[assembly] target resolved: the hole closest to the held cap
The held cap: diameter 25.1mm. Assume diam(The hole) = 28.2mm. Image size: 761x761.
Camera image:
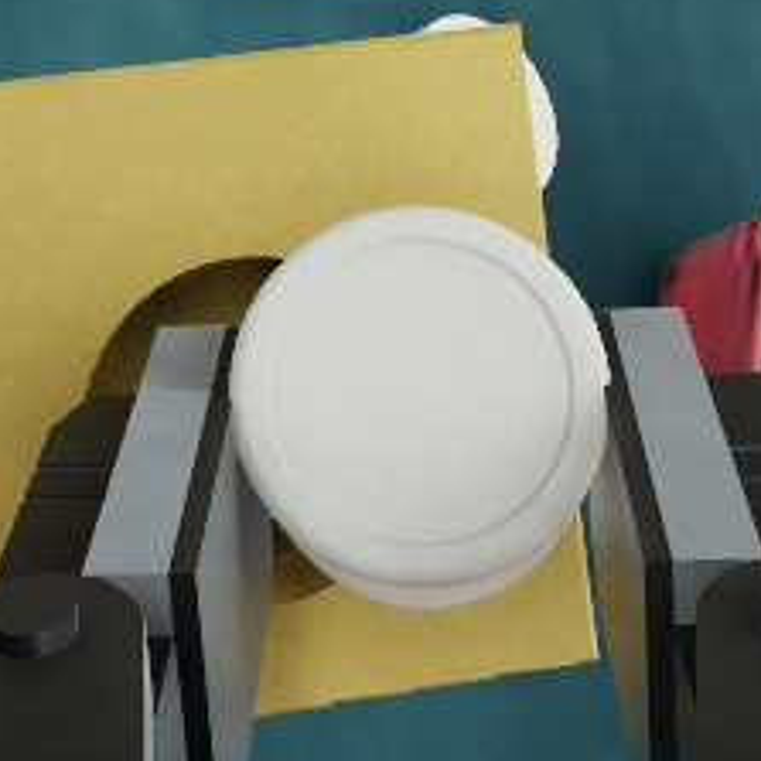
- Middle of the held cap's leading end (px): (422, 441)
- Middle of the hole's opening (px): (253, 431)
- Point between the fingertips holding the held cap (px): (426, 480)
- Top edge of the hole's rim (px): (253, 256)
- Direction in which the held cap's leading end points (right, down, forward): [0.11, 0.33, 0.94]
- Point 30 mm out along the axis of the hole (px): (335, 495)
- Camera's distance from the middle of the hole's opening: 17.1 cm

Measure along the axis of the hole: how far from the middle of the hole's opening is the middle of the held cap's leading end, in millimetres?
Can't tell exactly when looking along the axis: about 0 to 18 mm. A look from the side would help.
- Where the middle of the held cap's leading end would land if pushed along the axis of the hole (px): (392, 424)

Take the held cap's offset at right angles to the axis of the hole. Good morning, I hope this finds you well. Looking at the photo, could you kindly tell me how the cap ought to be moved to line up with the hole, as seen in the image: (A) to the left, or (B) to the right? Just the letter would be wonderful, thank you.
A

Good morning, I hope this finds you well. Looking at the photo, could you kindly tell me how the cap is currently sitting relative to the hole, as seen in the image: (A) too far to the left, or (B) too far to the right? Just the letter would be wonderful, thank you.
B

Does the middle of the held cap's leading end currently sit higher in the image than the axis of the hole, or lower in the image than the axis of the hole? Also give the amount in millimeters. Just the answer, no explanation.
Higher, 0.3 mm

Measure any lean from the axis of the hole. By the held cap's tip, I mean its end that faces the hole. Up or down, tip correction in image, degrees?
Up 16°

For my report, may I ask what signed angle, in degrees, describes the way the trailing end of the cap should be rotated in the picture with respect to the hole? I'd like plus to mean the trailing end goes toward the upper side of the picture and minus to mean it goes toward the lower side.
-16°

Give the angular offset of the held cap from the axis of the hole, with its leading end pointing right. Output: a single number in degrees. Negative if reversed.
+15

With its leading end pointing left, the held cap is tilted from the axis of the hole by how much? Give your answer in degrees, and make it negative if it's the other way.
-15
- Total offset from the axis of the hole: 11.6 mm
